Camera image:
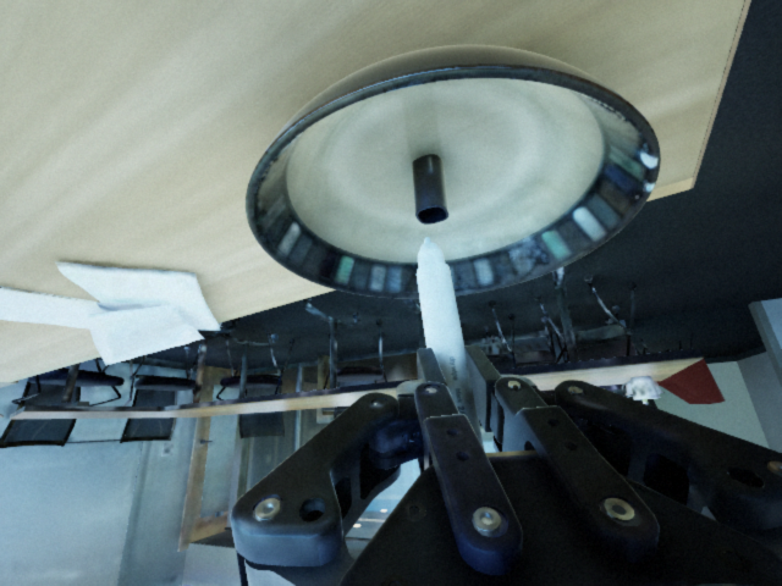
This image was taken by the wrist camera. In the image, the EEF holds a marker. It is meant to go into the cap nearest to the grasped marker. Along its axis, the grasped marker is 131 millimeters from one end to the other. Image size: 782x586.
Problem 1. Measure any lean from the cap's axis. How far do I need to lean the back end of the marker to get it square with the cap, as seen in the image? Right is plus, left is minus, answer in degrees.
-3°

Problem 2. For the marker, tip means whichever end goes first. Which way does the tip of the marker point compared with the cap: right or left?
Left

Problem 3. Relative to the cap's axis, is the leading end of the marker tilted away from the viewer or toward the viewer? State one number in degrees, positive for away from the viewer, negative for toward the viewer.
+12

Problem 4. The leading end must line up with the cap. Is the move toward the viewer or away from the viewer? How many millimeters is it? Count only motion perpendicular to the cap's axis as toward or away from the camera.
Toward, 10.8 mm

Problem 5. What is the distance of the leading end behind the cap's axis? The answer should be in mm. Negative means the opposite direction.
+10.8

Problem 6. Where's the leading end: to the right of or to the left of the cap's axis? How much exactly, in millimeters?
Left, 4.1 mm

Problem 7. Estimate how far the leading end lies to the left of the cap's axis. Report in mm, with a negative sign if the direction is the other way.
+4.1
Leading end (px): (427, 238)
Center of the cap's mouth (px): (432, 215)
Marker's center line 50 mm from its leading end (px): (439, 312)
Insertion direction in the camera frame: [-0.04, -0.94, 0.35]
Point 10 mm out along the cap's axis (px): (433, 230)
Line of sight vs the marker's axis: 49°
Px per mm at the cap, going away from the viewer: 1.0
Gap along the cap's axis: 8.3 mm
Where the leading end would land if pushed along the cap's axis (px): (426, 225)
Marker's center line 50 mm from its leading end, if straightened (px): (434, 320)
